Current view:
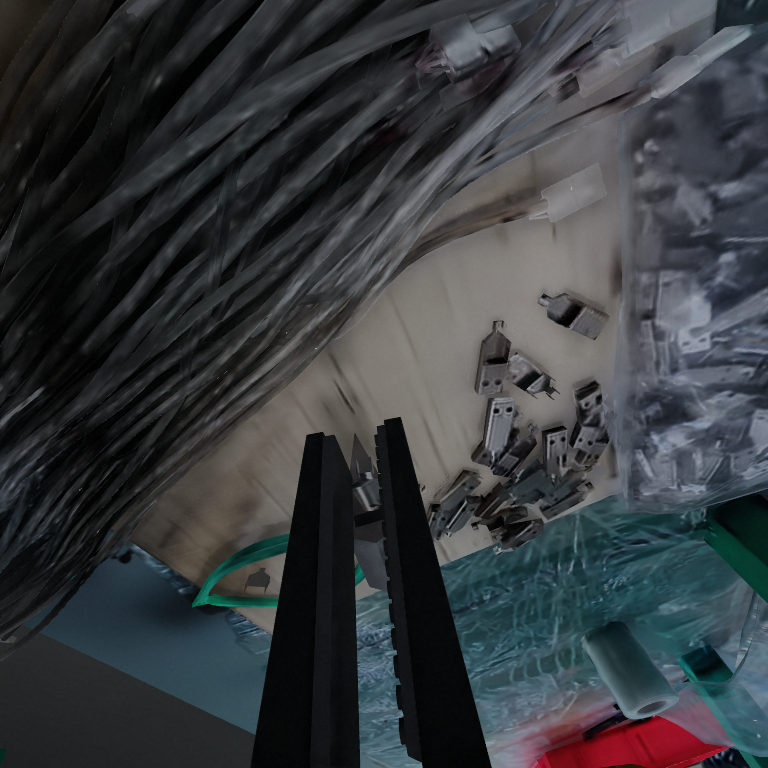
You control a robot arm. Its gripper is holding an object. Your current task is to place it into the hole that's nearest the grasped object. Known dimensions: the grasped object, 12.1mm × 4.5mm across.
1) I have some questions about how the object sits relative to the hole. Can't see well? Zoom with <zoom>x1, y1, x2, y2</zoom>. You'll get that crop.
<zoom>280, 350, 490, 560</zoom>
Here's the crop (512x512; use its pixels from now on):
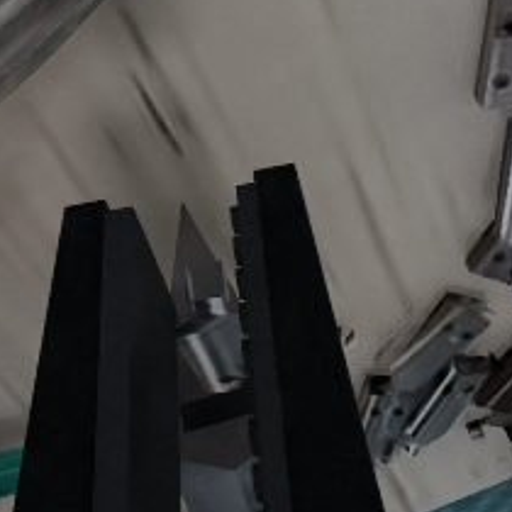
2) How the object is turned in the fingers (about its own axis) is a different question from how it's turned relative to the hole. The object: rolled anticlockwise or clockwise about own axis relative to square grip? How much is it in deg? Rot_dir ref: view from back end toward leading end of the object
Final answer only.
1.2° anticlockwise
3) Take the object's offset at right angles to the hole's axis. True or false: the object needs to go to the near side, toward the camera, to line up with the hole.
False
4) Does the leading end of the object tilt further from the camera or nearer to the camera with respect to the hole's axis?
further
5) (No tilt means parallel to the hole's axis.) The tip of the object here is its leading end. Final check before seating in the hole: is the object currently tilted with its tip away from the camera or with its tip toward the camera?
It is tilted with its tip 20.3° away from the camera.
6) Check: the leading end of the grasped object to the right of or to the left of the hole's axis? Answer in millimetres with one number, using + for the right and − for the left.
5.3
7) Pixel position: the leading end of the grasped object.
(248, 371)
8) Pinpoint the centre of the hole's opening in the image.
(222, 407)
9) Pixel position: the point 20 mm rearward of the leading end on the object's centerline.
(225, 324)
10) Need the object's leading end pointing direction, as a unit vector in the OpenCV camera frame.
[0.14, 0.54, 0.83]
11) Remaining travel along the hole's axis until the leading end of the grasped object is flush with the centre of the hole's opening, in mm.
11.7 mm
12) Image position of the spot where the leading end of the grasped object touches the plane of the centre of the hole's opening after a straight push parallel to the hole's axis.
(263, 419)
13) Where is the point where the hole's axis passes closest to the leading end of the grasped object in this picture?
(204, 359)
